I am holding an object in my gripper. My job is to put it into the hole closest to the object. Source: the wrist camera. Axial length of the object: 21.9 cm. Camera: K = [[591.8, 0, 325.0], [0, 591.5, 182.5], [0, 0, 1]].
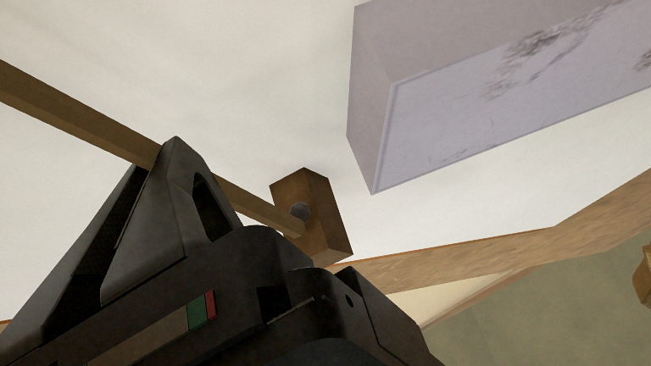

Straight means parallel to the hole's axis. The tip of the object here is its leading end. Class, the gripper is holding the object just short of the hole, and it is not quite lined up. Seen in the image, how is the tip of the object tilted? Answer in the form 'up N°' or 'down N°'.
down 5.7°
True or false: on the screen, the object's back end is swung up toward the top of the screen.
True
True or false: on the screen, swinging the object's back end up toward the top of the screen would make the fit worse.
True
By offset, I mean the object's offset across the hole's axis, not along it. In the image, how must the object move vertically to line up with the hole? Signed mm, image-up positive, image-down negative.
+7 mm
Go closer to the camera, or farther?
Farther.
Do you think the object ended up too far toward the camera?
Yes
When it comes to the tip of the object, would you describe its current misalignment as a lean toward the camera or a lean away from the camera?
Away
